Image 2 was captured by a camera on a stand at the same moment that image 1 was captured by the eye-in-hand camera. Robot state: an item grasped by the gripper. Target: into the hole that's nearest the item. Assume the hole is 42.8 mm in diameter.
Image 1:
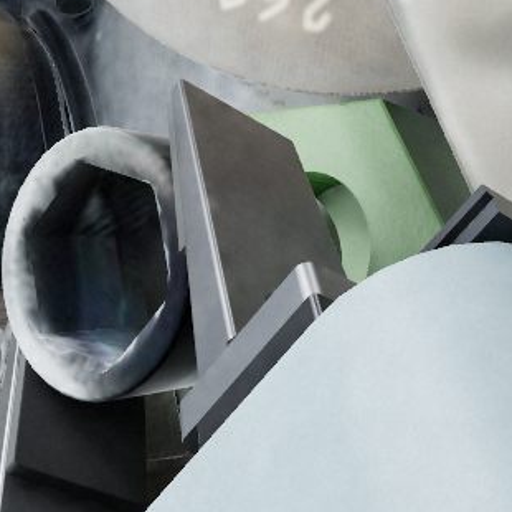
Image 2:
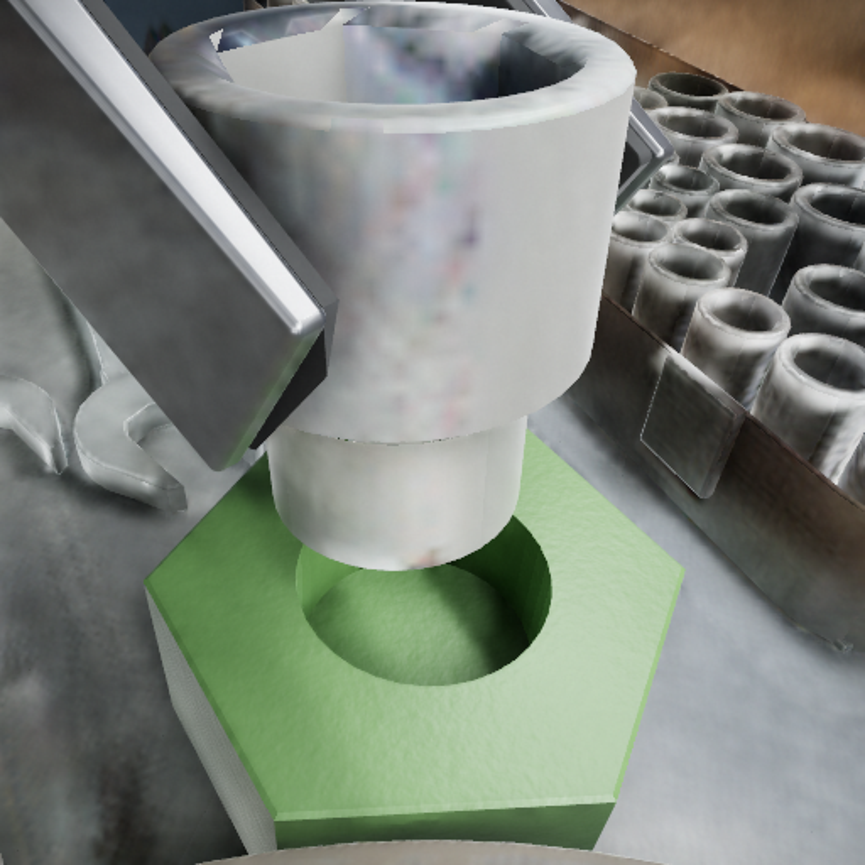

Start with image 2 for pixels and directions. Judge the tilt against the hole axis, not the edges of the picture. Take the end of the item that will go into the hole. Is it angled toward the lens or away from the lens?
Toward the lens
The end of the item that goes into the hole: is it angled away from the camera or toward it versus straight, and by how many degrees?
Toward the camera, 4°
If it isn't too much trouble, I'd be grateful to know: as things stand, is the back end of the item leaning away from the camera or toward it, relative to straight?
Away
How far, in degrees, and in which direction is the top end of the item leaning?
4° to the left
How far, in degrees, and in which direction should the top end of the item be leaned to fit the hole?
4° to the right
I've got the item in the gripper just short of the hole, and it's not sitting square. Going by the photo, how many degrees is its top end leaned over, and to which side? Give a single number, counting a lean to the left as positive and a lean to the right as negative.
4°
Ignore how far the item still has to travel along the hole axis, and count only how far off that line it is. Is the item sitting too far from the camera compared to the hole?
Yes
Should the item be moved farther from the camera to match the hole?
No
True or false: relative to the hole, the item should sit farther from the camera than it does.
False
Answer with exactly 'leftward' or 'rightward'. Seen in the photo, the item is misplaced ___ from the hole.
leftward
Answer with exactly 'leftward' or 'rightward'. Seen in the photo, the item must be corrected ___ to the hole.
rightward
